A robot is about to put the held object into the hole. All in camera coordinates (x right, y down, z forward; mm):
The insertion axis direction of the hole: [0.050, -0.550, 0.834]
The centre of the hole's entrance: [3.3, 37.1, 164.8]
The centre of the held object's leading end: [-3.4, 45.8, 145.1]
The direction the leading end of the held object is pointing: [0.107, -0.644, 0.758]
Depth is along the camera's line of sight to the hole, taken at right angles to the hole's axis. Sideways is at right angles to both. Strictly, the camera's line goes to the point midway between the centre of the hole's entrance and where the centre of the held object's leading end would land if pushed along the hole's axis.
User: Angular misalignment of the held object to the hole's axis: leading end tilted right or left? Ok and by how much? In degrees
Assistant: Right, 3.0°
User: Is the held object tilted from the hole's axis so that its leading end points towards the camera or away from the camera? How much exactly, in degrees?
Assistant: Towards, 7.0°
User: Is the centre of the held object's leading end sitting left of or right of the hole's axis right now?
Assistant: Left
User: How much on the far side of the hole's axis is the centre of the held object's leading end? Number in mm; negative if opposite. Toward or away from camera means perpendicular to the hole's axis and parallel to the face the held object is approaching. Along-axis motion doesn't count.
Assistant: -3
